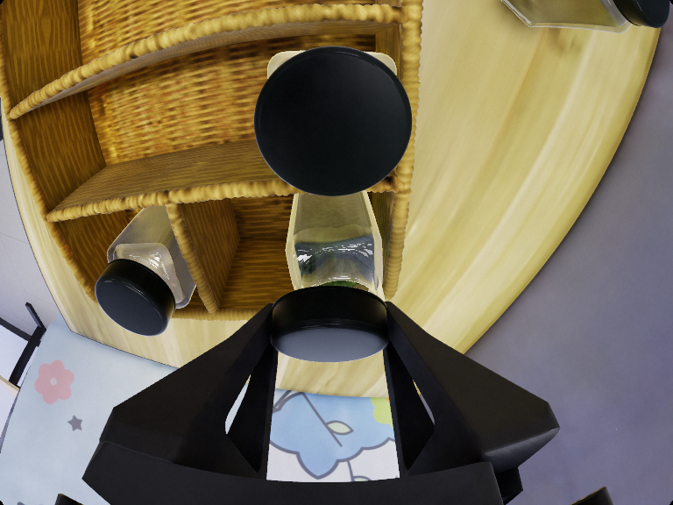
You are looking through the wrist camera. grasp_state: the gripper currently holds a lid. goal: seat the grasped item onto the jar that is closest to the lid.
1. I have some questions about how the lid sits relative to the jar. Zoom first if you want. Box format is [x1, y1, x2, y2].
[210, 200, 410, 400]
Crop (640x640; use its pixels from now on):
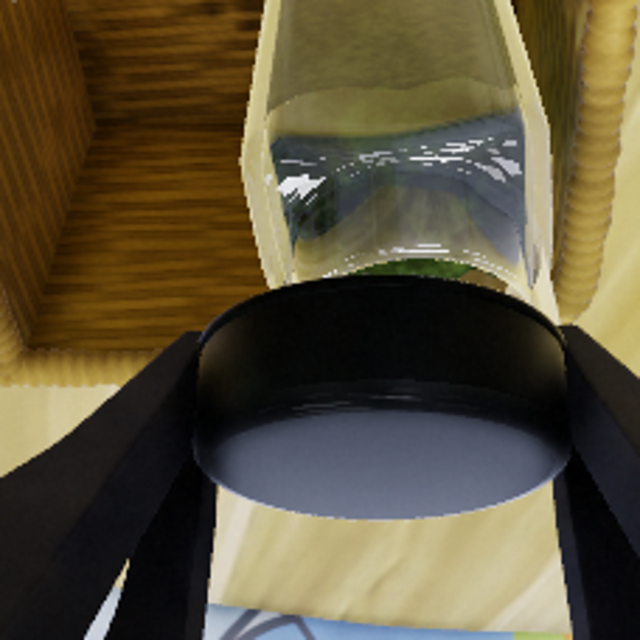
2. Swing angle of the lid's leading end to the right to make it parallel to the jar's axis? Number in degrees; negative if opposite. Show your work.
Leading end at [382, 366]
10 mm back along its center line: [382, 445]
If it were straight, that would be at [384, 434]
The difference has a component of 2.3 px to the left
At about 8.95 px/mm, that's 2.3 / 8.95 = 0.3 mm
Its tail end leans asin(0.3 / 10) = 2° that way, so its leading end points to the right
Answer: -2
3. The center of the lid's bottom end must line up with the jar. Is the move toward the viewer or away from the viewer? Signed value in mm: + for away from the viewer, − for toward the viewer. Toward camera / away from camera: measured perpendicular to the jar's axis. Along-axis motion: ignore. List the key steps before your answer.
Leading end at [382, 366], jar at [413, 354]
Gap along the axis ≈ 5.9 mm
Pushed straight on, it lands at [380, 329]
Its miss has a component of 27.1 px toward the viewer
Scale that way ≈ 5.26 px/mm
Offset = 27.1 / 5.26 = 5.2 mm
Answer: 5.2
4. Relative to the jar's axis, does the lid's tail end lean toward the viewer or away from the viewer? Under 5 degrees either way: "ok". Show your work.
If it were straight, the lid would be seen about 50° from end-on
It's seen about 65° from end-on
Its tail end leans 65 - 50 = 15° away from the viewer, so its leading end points toward the viewer
Answer: away
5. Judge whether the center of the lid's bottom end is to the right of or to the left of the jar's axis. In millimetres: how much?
3.9 mm left
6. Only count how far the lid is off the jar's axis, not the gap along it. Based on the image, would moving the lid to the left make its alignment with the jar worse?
Yes
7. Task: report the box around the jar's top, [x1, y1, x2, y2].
[265, 247, 558, 439]
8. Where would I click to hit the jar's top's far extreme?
[415, 440]
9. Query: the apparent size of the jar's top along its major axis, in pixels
294
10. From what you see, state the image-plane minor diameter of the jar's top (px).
191
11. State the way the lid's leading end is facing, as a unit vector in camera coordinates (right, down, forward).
[-0.02, -0.79, 0.61]
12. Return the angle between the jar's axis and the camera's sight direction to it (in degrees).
50
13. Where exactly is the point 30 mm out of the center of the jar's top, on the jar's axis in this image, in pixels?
[426, 566]
